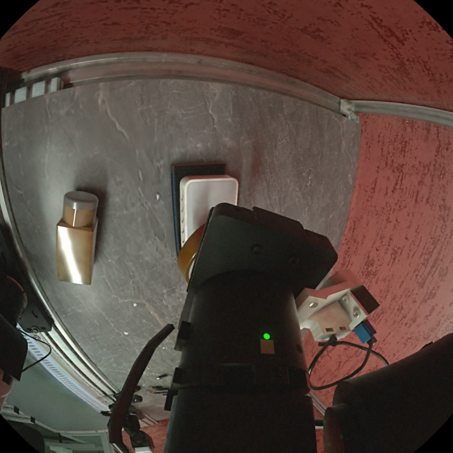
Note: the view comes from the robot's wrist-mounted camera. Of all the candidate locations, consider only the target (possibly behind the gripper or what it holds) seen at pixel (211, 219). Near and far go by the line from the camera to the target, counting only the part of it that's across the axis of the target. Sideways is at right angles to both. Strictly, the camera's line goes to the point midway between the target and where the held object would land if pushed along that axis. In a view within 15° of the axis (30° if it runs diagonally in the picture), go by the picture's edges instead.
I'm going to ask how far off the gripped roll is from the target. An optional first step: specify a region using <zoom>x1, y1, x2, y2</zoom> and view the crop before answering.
<zoom>100, 110, 310, 320</zoom>
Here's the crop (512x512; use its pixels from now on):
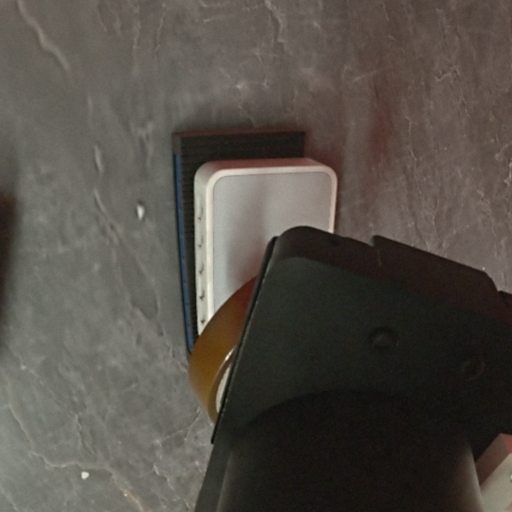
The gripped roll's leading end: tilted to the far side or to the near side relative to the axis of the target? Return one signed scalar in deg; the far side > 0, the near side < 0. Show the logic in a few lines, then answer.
If it were straight, the gripped roll would be seen about 38° from end-on
It's seen about 60° from end-on
Its rear end leans 60 - 38 = 22° to the far side, so its leading end points to the near side
Final answer: -22
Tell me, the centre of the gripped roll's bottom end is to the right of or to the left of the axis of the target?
Left
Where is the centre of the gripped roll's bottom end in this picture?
[282, 334]
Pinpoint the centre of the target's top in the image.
[272, 265]
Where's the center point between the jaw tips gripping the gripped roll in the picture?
[349, 268]
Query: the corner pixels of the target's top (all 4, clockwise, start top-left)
[205, 169], [340, 164], [325, 341], [209, 363]
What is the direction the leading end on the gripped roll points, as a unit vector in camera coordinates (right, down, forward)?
[-0.59, -0.61, 0.53]
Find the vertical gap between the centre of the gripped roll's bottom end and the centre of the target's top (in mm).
47.7 mm
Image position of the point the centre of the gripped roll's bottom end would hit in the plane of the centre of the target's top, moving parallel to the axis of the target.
[244, 291]
